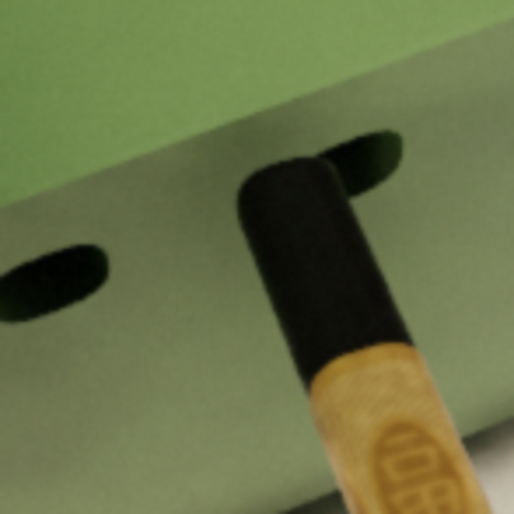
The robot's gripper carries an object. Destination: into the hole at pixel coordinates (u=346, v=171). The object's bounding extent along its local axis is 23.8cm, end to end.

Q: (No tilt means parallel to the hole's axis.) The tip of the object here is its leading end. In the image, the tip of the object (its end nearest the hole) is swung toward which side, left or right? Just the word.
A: right
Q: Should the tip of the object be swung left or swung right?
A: It should be swung left.
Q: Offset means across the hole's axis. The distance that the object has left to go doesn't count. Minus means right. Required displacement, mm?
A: -4.2 mm
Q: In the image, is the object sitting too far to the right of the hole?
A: No
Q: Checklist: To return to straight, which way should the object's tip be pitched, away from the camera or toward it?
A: The tip should be pitched 19° toward the camera.
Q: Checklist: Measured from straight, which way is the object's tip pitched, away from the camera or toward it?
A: The tip is pitched 19° away from the camera.
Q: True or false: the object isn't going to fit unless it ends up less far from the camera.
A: False
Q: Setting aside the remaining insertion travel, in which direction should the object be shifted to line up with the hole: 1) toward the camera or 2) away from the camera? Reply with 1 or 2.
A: 2
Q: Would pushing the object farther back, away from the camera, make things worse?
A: No
